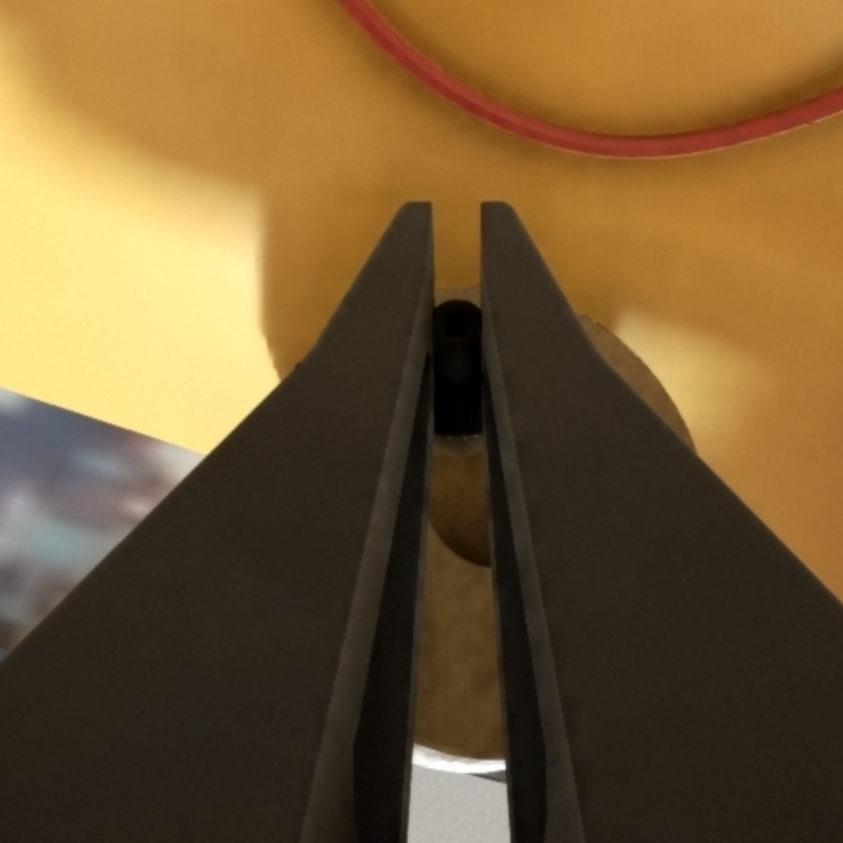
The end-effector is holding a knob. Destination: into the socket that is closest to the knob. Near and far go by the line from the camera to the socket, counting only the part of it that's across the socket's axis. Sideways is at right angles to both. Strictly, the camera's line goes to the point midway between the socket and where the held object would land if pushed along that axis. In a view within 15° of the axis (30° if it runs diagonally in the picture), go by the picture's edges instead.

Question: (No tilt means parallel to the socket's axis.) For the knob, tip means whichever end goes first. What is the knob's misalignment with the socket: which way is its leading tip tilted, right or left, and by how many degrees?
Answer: Right, 12 degrees

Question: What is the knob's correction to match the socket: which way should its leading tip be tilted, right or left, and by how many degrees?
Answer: Left, 12 degrees
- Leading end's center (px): (459, 416)
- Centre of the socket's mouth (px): (494, 489)
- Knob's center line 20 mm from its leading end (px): (456, 328)
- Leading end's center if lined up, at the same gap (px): (527, 435)
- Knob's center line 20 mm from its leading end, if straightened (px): (488, 351)
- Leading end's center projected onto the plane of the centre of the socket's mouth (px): (434, 472)
